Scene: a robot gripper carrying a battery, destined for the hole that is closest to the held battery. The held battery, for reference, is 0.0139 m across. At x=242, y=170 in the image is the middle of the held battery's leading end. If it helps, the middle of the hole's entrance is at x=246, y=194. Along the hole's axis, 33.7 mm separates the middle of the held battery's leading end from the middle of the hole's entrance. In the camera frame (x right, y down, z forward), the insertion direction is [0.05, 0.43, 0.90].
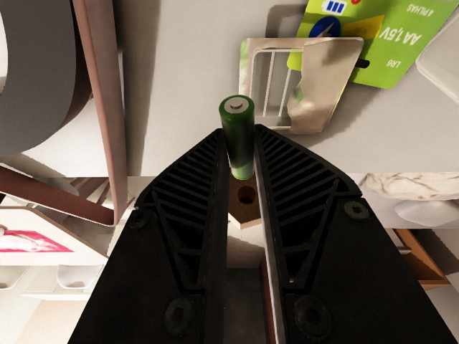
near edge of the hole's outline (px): x=246, y=203
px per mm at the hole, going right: 1.3
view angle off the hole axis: 18°
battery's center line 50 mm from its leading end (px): x=236, y=102
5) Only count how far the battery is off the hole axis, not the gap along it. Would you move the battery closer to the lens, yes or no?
Yes
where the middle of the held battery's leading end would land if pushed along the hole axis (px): x=242, y=188
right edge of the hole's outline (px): x=256, y=195
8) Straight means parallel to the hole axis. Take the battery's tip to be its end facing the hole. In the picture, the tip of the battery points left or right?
right
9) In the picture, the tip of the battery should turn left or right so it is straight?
left
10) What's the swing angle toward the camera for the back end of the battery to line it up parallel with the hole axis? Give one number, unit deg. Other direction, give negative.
5
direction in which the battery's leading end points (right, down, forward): [0.12, 0.51, 0.85]
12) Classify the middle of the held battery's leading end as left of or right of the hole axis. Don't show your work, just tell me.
left
